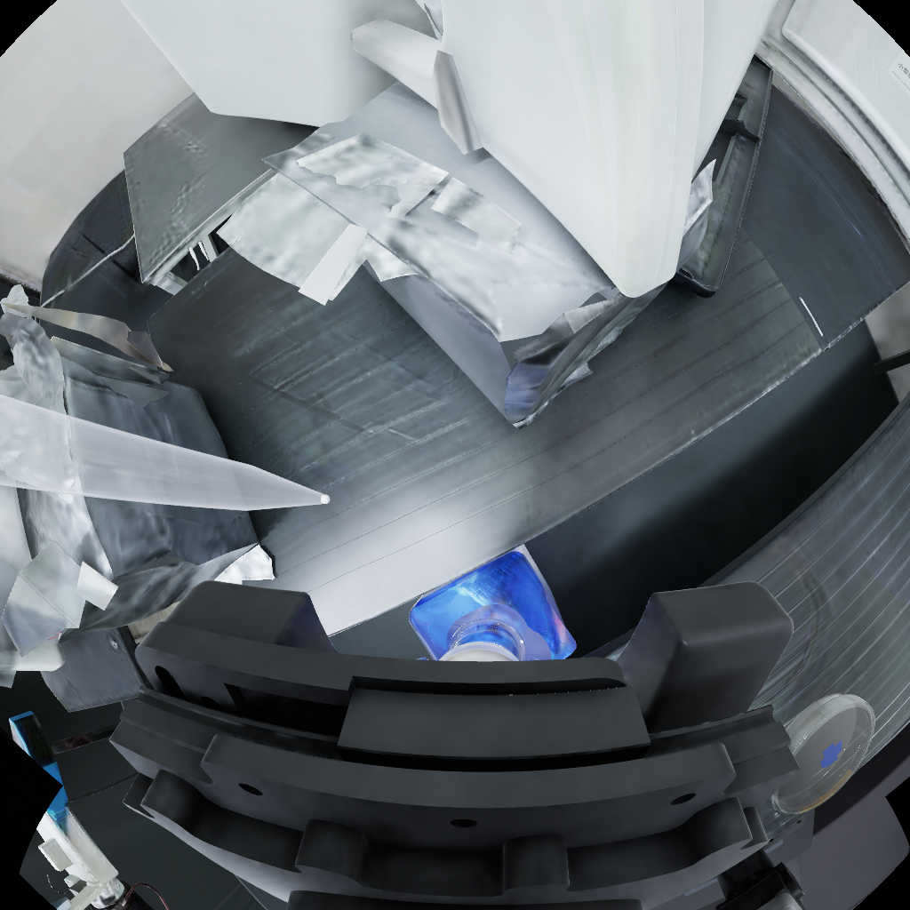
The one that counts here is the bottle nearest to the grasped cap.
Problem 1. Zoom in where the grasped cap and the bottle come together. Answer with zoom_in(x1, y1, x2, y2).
zoom_in(370, 610, 540, 780)
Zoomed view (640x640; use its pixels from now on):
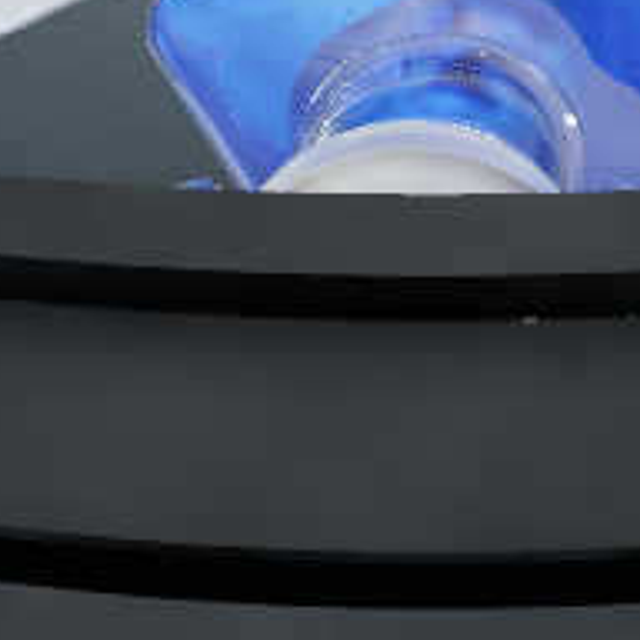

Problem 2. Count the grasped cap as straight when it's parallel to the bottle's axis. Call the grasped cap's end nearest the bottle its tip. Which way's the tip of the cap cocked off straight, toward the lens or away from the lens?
Away

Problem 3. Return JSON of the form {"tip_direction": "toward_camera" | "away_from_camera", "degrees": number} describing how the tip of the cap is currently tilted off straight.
{"tip_direction": "away_from_camera", "degrees": 16.7}

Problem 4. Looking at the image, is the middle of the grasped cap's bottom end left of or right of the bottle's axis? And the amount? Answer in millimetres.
Left, 0.2 mm
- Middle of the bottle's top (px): (418, 242)
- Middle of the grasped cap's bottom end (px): (408, 297)
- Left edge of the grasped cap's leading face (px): (224, 269)
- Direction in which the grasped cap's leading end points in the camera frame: [0.05, 0.36, 0.93]
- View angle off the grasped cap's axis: 11.0°
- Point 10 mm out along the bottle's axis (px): (412, 279)

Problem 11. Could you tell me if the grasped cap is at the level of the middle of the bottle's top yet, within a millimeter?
No
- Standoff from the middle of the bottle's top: 14.3 mm
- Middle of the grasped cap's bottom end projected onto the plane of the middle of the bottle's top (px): (417, 243)
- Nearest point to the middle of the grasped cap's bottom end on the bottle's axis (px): (410, 296)
